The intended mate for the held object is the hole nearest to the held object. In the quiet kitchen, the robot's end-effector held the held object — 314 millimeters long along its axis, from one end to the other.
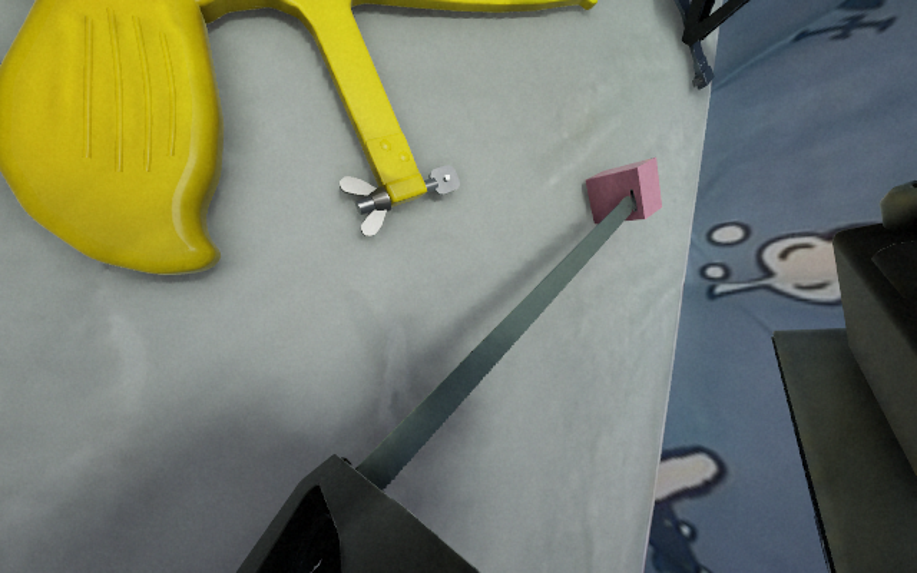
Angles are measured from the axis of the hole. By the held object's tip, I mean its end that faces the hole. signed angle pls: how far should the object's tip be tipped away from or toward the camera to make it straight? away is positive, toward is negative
-4°

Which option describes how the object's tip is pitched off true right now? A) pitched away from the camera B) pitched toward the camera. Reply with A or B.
A

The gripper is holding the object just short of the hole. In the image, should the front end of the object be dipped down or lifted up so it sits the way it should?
down

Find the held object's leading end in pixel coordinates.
[631, 201]

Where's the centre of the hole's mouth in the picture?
[633, 200]

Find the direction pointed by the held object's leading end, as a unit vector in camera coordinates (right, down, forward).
[0.68, -0.55, 0.49]

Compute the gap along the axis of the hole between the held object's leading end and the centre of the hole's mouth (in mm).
2.7

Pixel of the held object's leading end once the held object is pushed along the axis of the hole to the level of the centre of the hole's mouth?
[633, 200]
